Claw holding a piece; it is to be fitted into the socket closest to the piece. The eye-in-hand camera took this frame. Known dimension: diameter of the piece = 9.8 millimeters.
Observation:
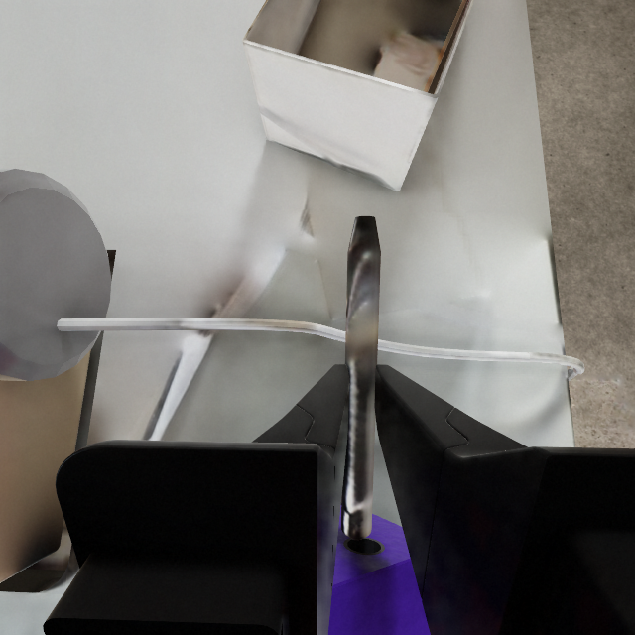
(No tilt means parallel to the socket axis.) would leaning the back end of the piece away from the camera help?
yes
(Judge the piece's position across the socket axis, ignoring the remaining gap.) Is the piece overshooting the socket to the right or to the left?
left
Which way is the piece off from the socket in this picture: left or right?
left
